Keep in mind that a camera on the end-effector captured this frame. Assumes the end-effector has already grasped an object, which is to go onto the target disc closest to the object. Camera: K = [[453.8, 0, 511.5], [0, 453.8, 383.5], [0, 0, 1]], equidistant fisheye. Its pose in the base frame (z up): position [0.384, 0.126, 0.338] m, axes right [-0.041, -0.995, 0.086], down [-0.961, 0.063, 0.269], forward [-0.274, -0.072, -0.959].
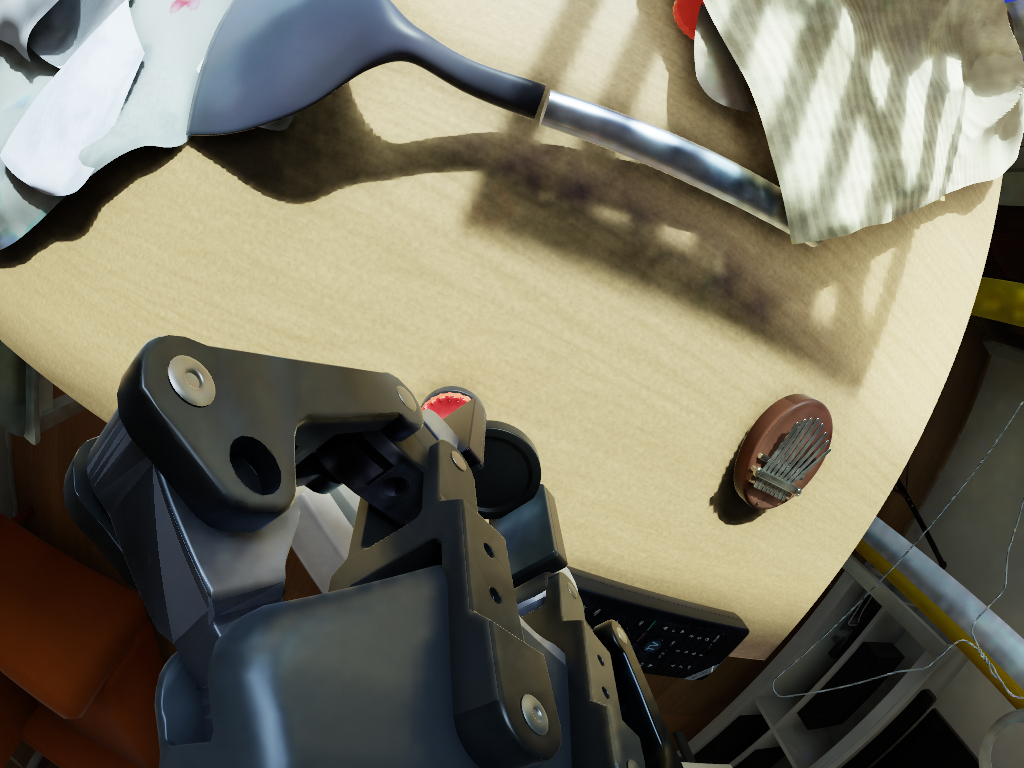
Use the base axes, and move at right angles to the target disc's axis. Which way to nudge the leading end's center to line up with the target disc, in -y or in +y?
+y

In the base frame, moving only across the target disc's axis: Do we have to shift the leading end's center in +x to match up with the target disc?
no

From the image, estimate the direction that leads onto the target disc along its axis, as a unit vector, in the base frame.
[0.00, 0.00, -1.00]

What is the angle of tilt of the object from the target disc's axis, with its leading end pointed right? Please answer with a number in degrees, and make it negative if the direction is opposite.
+4

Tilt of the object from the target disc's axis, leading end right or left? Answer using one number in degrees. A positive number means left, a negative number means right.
-4

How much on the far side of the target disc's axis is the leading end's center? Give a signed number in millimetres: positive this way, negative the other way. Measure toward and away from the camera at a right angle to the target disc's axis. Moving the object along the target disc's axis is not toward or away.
-10.4

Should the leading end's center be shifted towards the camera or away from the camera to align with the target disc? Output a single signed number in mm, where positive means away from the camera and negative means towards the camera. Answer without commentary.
+10.4

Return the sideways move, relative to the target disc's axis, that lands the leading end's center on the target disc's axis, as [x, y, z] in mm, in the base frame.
[-9.1, 15.3, 0.0]

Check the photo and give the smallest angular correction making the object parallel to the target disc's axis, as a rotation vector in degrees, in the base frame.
[4, 1, 0]

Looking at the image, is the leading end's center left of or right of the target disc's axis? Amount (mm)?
right, 14.4 mm
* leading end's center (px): (489, 466)
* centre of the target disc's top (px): (450, 430)
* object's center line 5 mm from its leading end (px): (488, 474)
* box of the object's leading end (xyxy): [439, 419, 539, 509]
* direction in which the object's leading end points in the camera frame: [-0.02, -0.28, 0.96]
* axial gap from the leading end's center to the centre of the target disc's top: 56.7 mm
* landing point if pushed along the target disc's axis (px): (484, 409)
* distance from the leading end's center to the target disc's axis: 17.8 mm
